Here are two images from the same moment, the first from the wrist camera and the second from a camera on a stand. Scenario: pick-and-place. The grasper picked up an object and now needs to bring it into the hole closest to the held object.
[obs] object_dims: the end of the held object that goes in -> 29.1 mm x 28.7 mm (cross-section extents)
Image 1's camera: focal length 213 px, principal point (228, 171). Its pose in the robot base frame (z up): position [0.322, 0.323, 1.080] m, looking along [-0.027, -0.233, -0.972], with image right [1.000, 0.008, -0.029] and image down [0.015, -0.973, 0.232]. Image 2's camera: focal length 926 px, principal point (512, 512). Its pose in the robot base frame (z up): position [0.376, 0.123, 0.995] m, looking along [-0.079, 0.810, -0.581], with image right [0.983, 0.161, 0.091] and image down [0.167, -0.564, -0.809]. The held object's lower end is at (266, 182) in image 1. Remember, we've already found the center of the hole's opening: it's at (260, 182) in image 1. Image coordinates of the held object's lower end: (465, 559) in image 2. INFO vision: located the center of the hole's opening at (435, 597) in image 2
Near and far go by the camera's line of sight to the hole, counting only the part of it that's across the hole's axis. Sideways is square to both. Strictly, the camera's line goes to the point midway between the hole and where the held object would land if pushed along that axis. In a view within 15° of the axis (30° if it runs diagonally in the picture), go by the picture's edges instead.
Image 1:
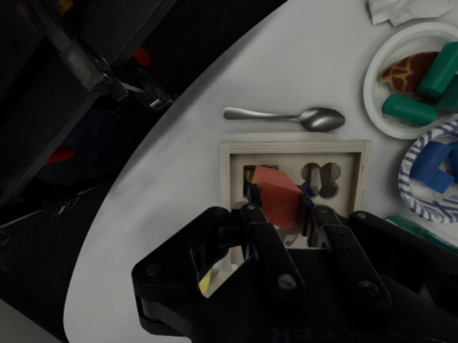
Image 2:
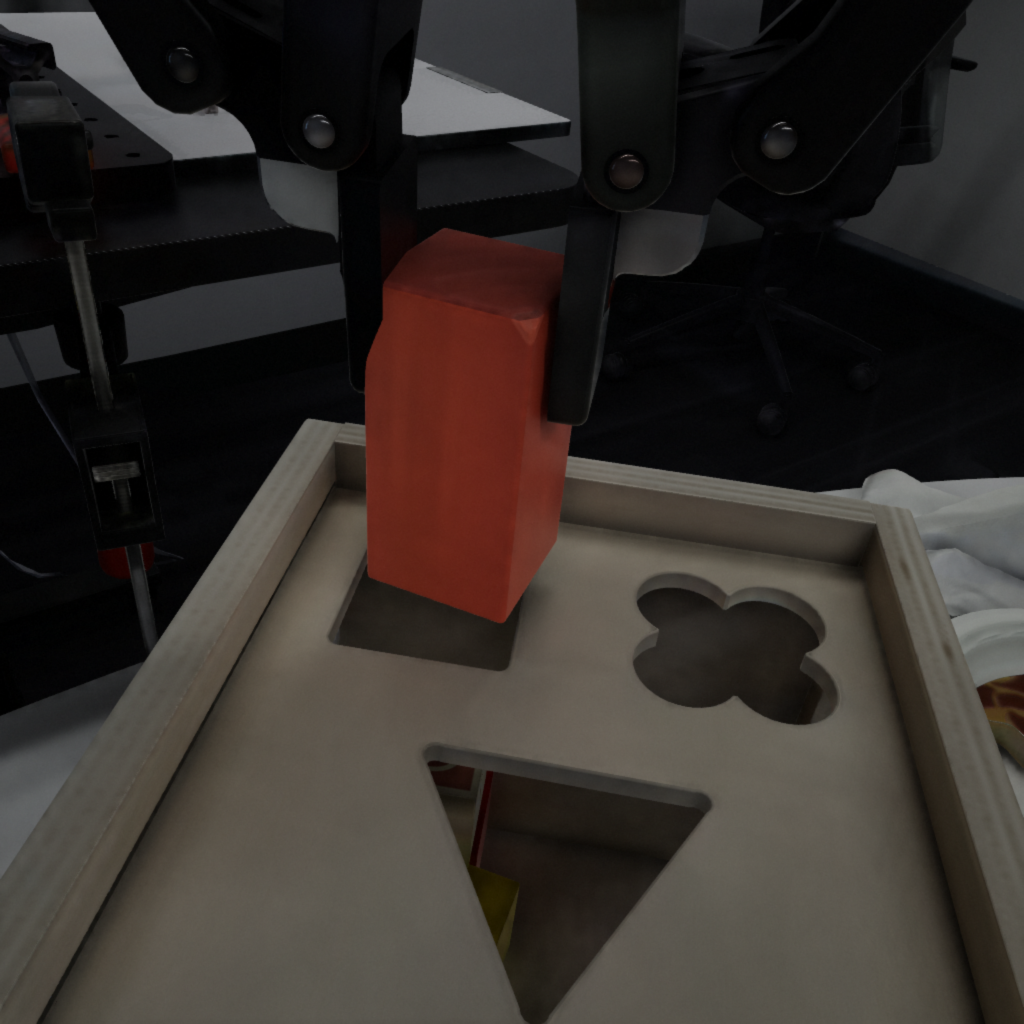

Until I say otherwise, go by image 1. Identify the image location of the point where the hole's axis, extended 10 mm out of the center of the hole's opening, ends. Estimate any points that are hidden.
(261, 185)
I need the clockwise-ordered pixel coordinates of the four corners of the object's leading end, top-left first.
(256, 164), (285, 171), (276, 199), (248, 192)
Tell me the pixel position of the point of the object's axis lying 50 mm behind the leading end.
(275, 201)
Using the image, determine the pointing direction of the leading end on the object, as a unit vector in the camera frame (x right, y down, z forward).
[0.04, -0.24, 0.97]
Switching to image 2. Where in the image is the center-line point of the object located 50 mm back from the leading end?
(479, 326)
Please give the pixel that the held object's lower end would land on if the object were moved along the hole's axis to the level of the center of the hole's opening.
(462, 593)
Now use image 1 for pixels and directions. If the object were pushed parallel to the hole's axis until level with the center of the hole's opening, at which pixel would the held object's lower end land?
(265, 179)
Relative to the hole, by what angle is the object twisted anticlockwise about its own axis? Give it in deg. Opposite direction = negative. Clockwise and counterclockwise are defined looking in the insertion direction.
-14
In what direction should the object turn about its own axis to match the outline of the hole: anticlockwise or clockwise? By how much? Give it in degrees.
anticlockwise, 14°
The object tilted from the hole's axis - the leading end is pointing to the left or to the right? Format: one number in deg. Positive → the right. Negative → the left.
1
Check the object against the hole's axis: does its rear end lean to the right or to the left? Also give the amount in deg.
left, 1°
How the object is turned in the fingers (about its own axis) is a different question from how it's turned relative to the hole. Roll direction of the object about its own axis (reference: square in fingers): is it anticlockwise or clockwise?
clockwise
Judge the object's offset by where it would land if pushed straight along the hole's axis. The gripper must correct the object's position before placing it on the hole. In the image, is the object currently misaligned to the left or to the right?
To the right
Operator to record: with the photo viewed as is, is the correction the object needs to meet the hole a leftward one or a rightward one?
Leftward
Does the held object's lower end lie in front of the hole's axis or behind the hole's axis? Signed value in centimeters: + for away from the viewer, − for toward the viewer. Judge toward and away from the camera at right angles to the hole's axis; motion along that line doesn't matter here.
-0.01
